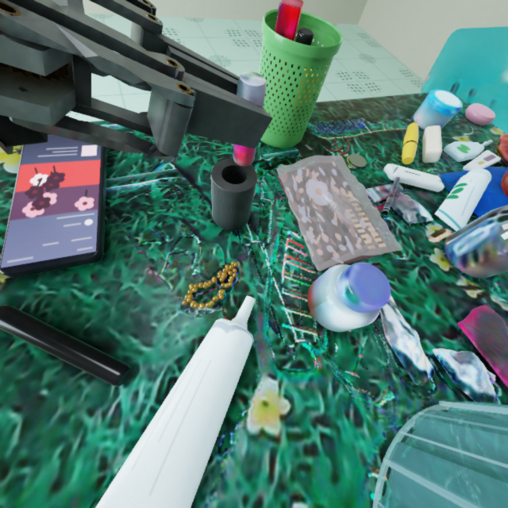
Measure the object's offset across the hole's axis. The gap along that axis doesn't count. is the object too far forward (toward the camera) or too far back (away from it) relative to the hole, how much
too far back, 9.8 mm

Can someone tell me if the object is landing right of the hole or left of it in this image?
It's landing right of it.

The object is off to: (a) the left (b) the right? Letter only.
b

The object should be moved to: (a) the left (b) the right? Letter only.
a
